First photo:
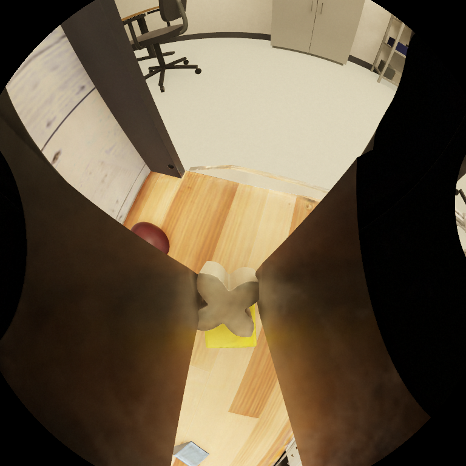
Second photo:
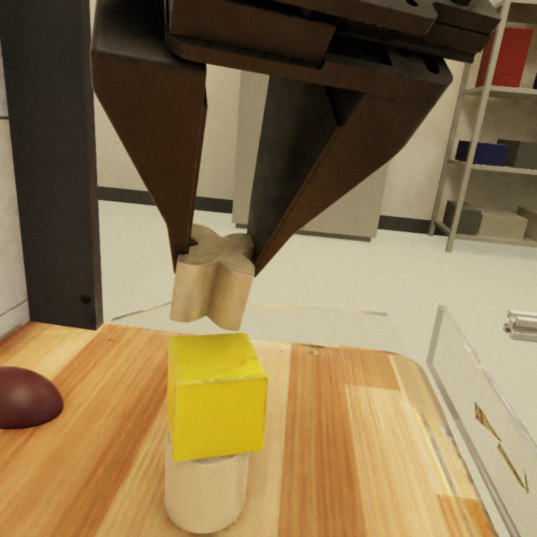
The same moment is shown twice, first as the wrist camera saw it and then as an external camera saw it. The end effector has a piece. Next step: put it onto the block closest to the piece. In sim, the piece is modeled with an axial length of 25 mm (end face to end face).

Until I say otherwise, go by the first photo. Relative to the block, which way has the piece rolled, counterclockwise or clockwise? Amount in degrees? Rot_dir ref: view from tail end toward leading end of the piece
13.2 degrees clockwise
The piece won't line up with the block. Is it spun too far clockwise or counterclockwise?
It's spun 13.2° too far clockwise.
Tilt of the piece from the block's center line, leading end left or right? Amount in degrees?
4.5 degrees left
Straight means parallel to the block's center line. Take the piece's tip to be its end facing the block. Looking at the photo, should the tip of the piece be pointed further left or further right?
It should be pointed further right.
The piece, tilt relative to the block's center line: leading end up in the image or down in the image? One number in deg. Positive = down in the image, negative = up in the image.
-18.6
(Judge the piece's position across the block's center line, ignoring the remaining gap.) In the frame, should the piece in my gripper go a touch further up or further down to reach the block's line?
down
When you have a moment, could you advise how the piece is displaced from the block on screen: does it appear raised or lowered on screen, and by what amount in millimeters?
Raised, 20 mm
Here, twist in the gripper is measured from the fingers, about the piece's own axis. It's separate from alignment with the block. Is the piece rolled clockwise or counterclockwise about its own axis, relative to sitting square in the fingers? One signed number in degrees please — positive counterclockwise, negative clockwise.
-13.3
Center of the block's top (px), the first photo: (229, 323)
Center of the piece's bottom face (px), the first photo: (226, 287)
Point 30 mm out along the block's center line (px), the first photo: (223, 337)
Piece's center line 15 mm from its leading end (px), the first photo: (226, 298)
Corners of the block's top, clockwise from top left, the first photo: (202, 298), (253, 296), (256, 347), (205, 348)
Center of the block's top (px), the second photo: (215, 354)
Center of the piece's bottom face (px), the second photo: (208, 303)
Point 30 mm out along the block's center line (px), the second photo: (220, 268)
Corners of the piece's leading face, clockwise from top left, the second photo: (180, 276), (243, 288), (239, 332), (168, 320)
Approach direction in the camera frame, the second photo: [-0.09, 0.94, 0.33]
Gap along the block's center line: 9 mm
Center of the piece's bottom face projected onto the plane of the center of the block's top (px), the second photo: (207, 326)
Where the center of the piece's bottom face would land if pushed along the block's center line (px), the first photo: (227, 287)
